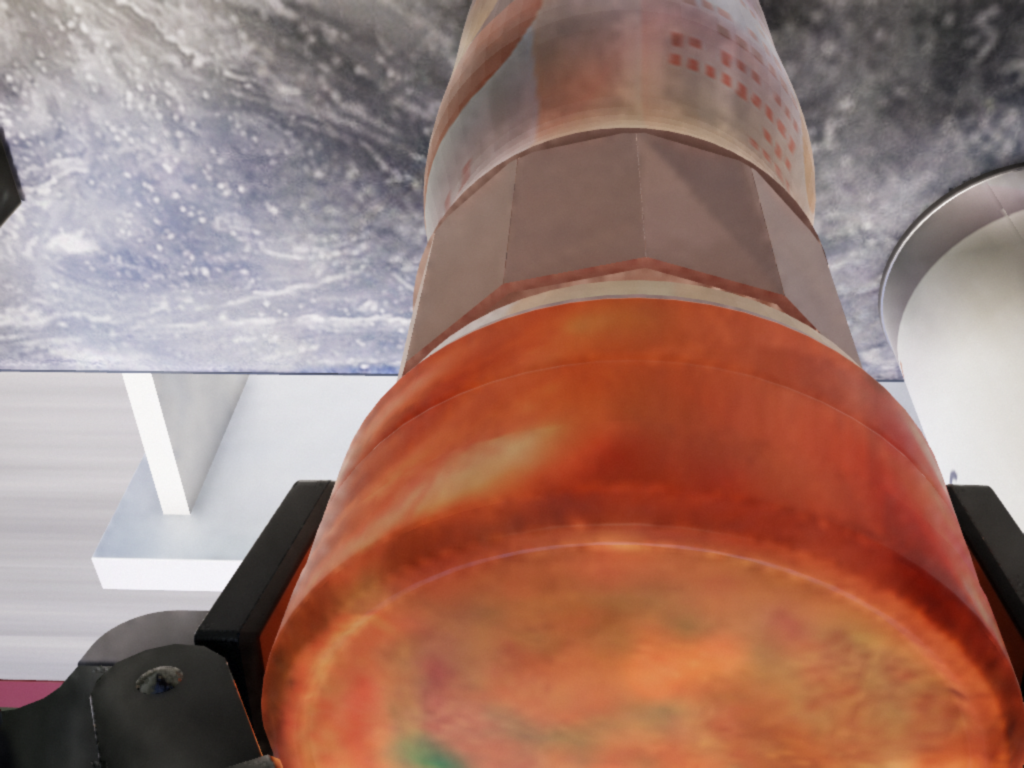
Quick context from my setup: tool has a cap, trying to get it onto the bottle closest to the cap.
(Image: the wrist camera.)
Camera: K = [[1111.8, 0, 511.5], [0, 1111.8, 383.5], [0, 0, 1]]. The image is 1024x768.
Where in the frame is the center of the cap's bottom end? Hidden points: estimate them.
[633, 509]

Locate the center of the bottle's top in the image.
[625, 473]

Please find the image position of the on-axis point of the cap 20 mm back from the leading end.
[632, 636]

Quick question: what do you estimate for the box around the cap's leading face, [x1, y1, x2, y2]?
[367, 277, 915, 682]

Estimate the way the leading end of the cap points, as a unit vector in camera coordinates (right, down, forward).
[0.09, -0.60, 0.79]

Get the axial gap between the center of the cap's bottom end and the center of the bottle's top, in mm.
10 mm

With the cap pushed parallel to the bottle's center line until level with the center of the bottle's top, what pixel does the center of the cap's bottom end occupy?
[631, 456]

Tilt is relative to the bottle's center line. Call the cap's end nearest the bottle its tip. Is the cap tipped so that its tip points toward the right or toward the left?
Its tip points toward the right.

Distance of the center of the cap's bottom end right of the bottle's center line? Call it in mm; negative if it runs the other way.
1

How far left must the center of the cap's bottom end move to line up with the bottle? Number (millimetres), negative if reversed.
1

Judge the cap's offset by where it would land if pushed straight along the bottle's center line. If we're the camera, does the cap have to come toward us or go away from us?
away from us

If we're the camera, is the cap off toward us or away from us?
toward us
